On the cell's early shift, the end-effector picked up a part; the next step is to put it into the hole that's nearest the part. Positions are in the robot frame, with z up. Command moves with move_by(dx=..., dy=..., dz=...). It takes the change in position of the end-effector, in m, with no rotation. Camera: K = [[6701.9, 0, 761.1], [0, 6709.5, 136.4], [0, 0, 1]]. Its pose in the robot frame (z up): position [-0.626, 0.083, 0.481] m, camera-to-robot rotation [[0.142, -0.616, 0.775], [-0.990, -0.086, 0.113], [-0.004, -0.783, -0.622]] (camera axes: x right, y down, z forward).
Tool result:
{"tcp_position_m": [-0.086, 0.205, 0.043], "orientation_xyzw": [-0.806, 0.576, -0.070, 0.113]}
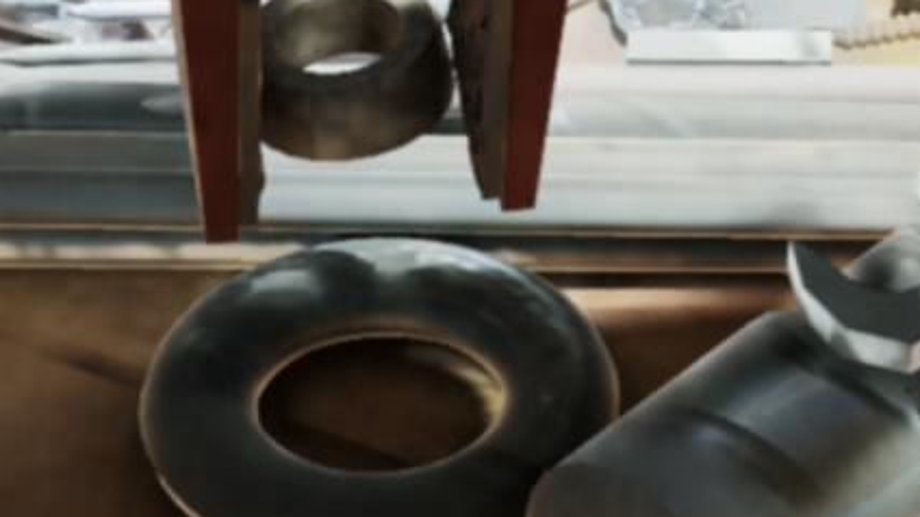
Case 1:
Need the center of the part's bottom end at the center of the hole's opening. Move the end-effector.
move_by(dx=-0.006, dy=-0.003, dz=-0.033)
